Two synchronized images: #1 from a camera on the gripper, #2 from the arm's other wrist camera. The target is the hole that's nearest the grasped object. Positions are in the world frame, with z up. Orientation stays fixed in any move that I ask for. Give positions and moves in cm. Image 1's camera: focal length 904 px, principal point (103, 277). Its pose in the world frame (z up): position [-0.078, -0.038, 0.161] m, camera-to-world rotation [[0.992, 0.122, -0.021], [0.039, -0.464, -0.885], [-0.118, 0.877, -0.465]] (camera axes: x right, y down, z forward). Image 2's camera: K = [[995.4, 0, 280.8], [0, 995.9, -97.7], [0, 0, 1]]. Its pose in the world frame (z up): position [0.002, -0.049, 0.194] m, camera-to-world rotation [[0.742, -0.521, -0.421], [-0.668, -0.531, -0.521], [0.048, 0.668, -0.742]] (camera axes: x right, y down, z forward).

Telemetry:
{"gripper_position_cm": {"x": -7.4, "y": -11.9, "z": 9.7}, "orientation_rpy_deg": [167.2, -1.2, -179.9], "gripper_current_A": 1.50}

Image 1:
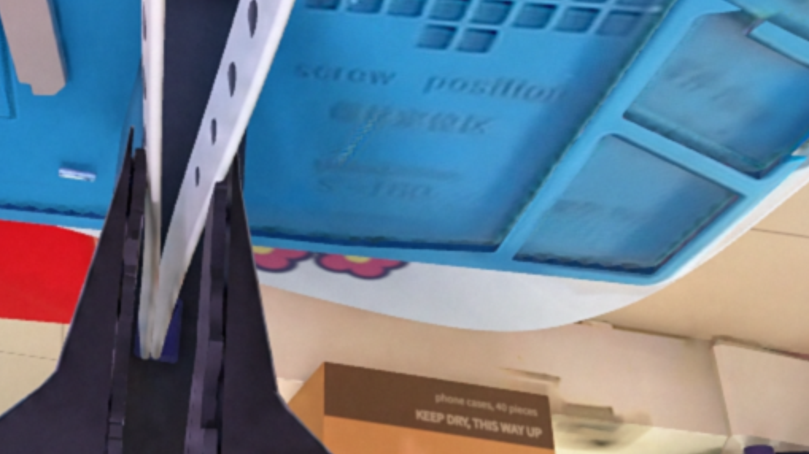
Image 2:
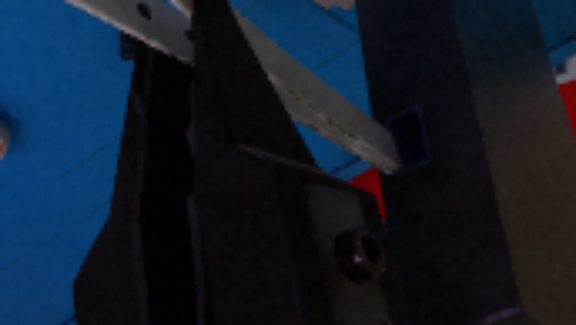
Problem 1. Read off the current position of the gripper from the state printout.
{"x": -7.4, "y": -11.9, "z": 9.7}
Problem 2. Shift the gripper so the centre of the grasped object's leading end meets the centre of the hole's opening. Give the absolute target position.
{"x": -7.2, "y": -12.3, "z": 9.3}
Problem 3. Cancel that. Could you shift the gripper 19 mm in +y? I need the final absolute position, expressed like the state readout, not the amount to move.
{"x": -7.4, "y": -10.0, "z": 9.7}
